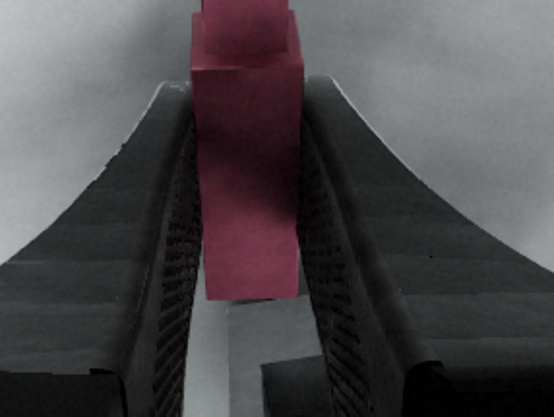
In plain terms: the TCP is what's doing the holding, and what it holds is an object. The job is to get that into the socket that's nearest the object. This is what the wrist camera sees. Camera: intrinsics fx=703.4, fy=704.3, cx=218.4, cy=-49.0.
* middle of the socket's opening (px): [305, 387]
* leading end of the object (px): [250, 265]
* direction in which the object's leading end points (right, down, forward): [0.04, 0.87, 0.50]

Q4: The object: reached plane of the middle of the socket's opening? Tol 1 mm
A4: no
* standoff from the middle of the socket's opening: 27.5 mm
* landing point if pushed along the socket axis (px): [273, 390]

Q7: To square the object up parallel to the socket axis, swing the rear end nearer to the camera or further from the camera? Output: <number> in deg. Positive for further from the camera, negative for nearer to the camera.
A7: 18

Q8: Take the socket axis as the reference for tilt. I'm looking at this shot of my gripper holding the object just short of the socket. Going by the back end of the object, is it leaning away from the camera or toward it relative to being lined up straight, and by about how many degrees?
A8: Toward the camera, 18°

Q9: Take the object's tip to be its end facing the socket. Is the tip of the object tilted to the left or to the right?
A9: The tip is tilted to the left.

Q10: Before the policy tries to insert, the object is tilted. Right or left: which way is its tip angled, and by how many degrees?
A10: Left, 7 degrees

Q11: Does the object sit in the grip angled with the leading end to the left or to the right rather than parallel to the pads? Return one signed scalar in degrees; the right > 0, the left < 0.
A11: 0
